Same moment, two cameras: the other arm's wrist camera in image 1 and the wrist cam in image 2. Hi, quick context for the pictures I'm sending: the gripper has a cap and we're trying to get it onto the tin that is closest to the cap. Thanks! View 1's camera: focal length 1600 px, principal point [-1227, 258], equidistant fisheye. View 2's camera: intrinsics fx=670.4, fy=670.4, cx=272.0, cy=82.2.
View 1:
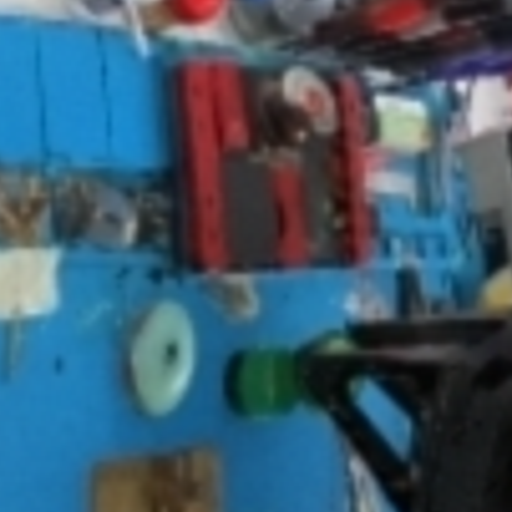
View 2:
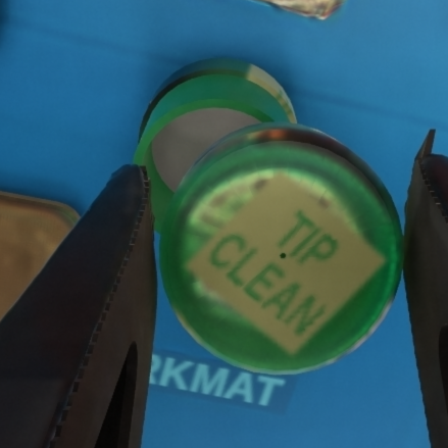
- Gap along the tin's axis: 9.6 mm
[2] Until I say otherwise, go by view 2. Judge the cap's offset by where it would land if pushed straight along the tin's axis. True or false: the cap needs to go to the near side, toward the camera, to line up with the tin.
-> True
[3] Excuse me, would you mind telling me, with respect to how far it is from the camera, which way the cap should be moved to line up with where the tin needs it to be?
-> Nearer the camera
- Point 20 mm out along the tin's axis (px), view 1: [323, 377]
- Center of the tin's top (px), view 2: [216, 179]
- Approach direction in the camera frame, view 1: [-0.04, 0.11, 0.99]
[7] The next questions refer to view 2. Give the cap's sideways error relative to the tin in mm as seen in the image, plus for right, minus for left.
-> +9.0 mm
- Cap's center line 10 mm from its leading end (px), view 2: [280, 242]
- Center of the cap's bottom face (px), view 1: [314, 379]
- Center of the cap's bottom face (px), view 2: [277, 225]
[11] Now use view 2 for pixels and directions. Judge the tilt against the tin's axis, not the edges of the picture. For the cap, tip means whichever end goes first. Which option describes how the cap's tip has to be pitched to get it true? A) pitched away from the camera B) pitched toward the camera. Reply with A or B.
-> B
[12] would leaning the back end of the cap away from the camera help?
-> yes
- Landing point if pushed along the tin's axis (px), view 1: [296, 381]
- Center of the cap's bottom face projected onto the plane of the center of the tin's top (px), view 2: [274, 196]
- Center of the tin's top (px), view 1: [284, 380]
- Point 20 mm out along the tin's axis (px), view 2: [209, 245]
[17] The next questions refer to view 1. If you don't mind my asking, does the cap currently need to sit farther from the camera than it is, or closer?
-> closer
